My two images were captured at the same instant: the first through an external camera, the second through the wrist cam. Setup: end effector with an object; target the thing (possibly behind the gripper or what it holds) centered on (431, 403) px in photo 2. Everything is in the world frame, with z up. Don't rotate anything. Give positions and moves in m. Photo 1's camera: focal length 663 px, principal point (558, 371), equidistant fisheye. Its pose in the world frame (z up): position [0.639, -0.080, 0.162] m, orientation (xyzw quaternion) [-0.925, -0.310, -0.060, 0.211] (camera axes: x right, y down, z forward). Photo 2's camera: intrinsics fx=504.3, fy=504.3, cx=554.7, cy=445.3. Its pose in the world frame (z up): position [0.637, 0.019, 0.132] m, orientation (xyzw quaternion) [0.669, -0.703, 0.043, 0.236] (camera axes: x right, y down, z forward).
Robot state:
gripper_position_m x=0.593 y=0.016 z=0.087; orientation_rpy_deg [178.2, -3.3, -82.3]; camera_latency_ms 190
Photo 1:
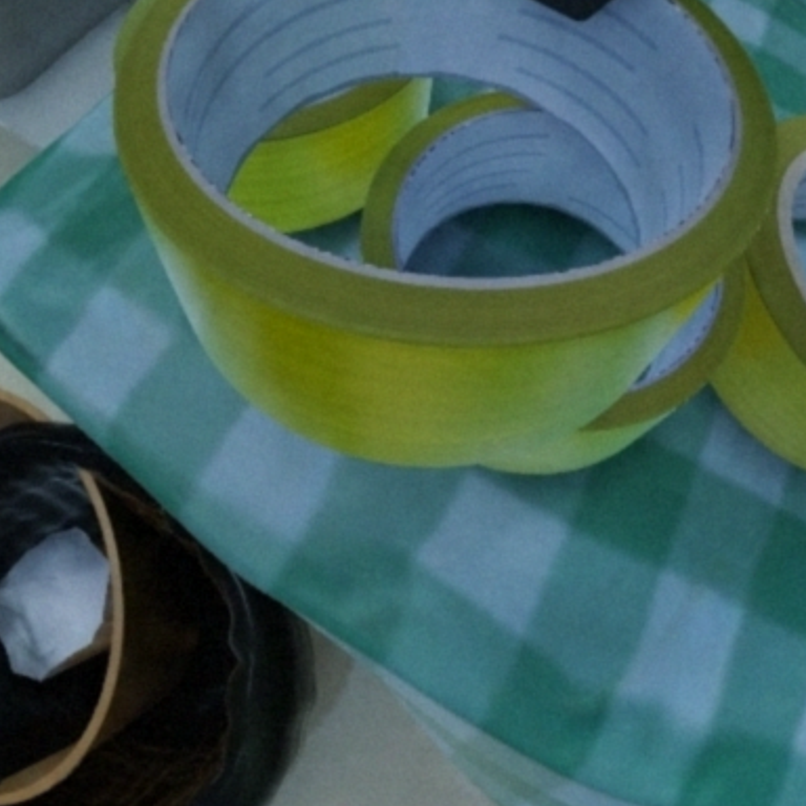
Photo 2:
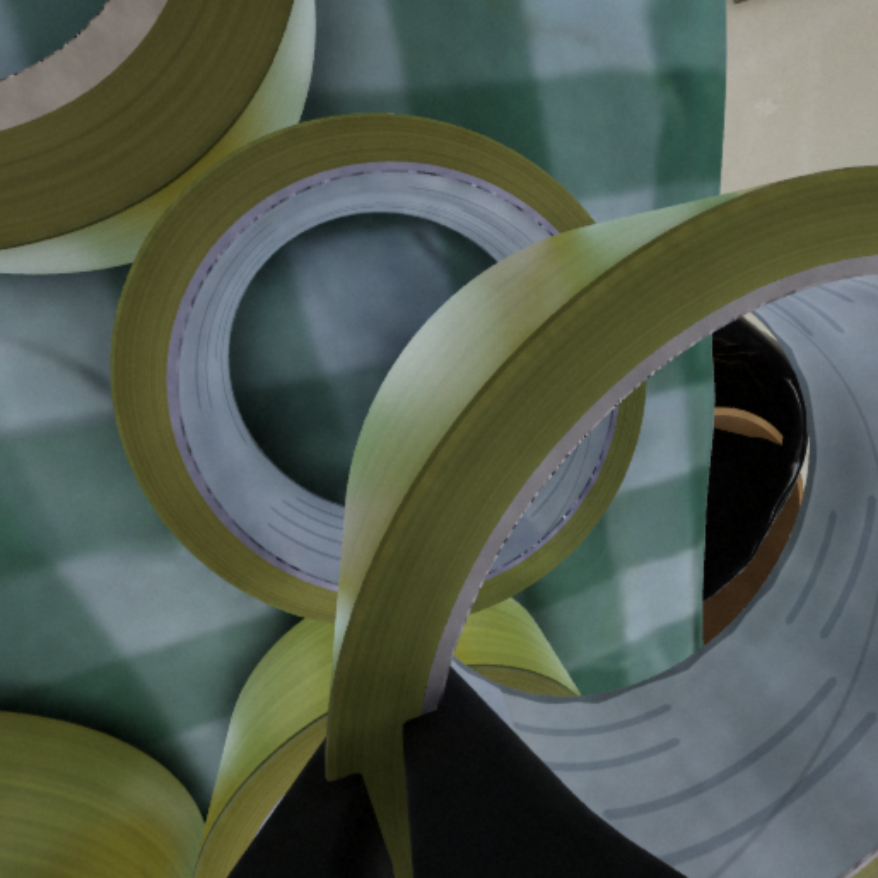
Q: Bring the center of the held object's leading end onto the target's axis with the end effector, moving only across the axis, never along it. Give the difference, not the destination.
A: x=0.017 y=0.029 z=0.000
